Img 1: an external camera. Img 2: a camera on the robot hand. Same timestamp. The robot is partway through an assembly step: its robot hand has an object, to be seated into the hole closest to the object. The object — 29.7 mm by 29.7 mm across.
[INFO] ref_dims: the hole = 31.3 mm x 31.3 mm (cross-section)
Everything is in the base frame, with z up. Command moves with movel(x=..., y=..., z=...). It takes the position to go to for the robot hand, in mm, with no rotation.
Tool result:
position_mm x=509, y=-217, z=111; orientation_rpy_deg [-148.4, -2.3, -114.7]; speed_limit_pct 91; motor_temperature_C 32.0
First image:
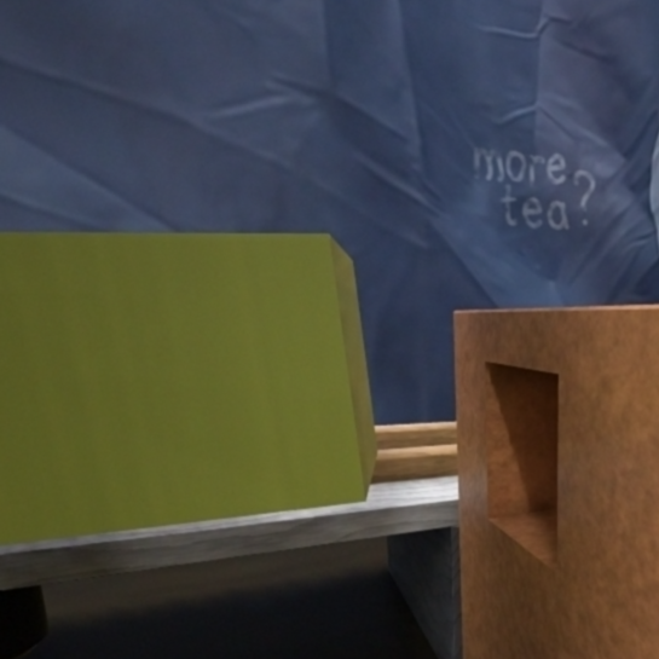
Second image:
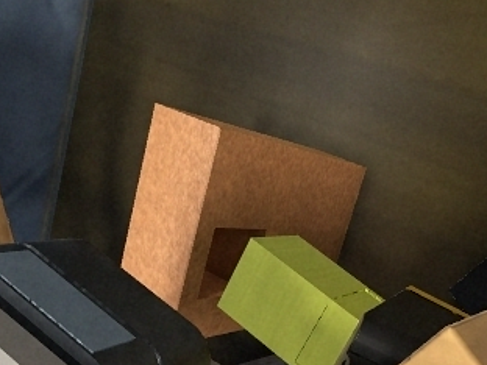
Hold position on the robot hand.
movel(x=509, y=-217, z=111)
